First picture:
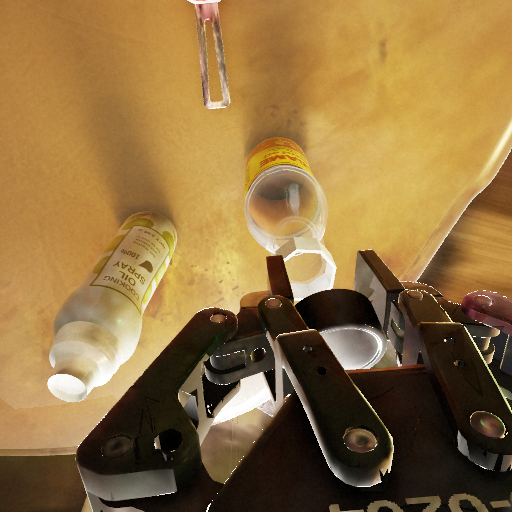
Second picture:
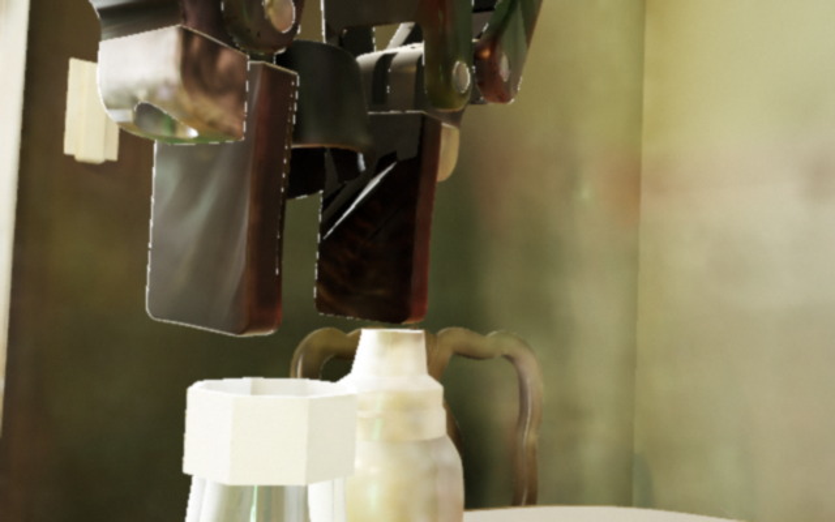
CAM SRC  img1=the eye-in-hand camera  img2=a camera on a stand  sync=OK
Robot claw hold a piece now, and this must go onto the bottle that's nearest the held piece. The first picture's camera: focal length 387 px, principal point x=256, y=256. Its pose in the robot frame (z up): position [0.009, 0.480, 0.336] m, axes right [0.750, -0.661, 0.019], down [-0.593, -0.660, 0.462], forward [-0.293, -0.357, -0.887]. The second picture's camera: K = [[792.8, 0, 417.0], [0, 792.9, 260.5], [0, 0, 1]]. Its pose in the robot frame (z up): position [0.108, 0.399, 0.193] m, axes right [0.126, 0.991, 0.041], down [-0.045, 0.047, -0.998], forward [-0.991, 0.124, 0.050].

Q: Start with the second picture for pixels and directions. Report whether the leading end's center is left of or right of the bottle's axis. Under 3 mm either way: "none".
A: none
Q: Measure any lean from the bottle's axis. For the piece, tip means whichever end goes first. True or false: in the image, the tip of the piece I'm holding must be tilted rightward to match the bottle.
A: False
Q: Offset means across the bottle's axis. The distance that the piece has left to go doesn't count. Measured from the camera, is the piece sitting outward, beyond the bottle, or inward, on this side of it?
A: Inward
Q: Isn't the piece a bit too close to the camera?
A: Yes
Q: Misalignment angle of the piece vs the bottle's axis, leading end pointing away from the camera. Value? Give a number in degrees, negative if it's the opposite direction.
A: -7.4
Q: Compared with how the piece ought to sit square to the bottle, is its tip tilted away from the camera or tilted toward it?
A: Toward it
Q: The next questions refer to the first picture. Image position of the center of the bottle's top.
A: x=305, y=276
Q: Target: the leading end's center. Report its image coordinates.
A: x=328, y=318
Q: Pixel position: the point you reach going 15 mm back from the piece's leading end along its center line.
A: x=337, y=350
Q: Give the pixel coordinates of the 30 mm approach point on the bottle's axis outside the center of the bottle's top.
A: x=315, y=313
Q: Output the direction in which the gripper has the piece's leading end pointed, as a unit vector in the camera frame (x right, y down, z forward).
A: [-0.08, -0.66, 0.74]
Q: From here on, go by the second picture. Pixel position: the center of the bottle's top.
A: x=276, y=387
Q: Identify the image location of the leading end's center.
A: x=276, y=178
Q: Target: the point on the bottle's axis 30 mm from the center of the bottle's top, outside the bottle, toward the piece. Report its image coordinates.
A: x=284, y=216
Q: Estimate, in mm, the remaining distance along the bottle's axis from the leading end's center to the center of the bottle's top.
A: 35.9 mm
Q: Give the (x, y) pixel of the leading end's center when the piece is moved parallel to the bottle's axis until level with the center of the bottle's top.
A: x=265, y=389
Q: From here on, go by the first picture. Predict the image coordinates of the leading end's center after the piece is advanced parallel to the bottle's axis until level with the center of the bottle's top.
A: x=314, y=272
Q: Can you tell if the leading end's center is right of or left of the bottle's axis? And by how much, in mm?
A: right, 4.7 mm
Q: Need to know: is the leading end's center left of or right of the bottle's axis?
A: right
